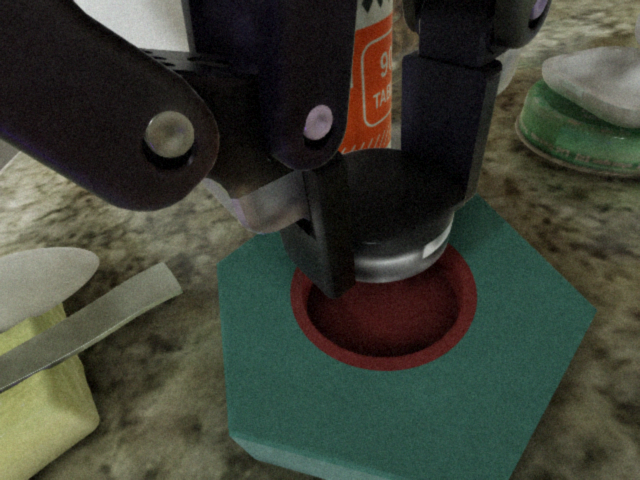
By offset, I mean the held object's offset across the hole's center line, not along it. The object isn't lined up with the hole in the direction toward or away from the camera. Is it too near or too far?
Too far

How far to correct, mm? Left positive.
-0.7 mm

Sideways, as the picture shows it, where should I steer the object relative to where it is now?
Further right

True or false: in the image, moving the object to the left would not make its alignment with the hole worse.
False
